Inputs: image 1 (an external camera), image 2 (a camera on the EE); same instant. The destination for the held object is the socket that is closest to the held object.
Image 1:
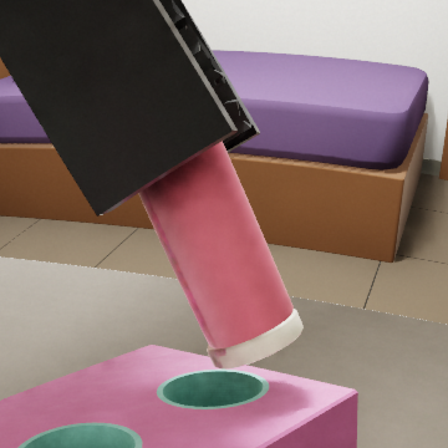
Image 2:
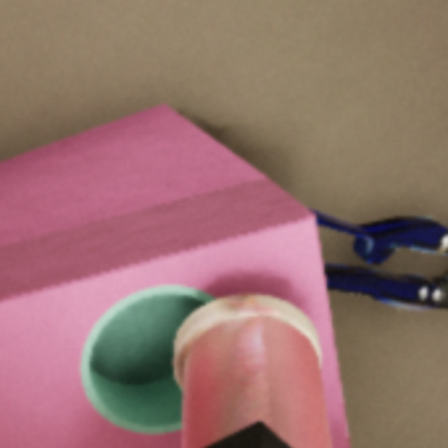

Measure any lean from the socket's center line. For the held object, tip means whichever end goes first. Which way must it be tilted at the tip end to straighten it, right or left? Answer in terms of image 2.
left
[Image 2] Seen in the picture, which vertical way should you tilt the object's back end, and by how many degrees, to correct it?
Up, 15°
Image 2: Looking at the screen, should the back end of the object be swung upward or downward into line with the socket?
upward
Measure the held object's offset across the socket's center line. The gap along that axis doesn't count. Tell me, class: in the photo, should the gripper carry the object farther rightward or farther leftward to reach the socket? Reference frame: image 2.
It should carry it farther leftward.
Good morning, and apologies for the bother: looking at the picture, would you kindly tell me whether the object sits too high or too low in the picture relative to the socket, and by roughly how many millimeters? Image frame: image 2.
Too high, by 5 mm
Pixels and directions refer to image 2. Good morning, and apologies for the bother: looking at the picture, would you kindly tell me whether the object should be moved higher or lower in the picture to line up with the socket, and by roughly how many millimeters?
Lower, by 5 mm
